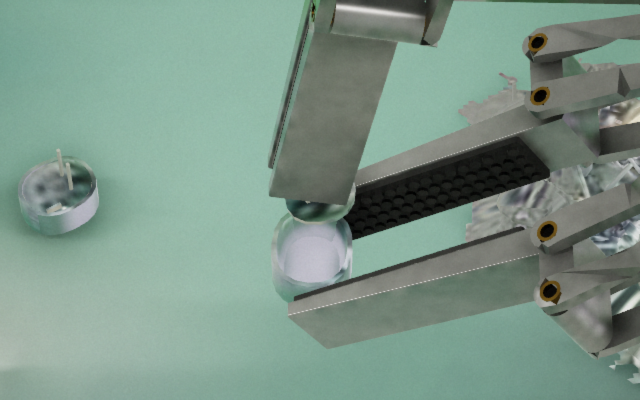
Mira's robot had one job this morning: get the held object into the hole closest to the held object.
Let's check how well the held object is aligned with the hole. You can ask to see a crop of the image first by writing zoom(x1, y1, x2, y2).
zoom(210, 100, 440, 330)
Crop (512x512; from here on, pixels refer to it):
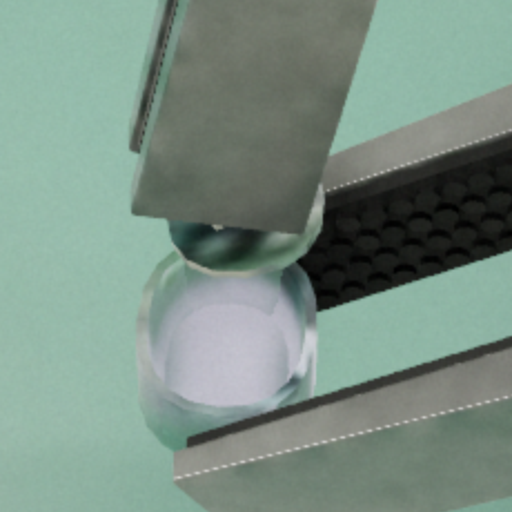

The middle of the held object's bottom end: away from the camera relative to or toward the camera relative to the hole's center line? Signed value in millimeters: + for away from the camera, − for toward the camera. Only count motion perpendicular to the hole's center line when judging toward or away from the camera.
9

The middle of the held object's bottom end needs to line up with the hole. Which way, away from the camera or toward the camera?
toward

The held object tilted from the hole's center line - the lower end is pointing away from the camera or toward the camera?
toward

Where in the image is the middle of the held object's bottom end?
(245, 209)

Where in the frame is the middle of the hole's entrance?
(227, 326)

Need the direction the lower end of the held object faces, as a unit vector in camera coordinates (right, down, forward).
[0.14, 0.70, 0.71]

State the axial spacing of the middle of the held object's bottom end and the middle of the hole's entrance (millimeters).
14 mm

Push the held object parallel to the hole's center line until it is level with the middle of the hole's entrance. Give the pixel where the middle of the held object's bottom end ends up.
(244, 269)

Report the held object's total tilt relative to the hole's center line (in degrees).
14°
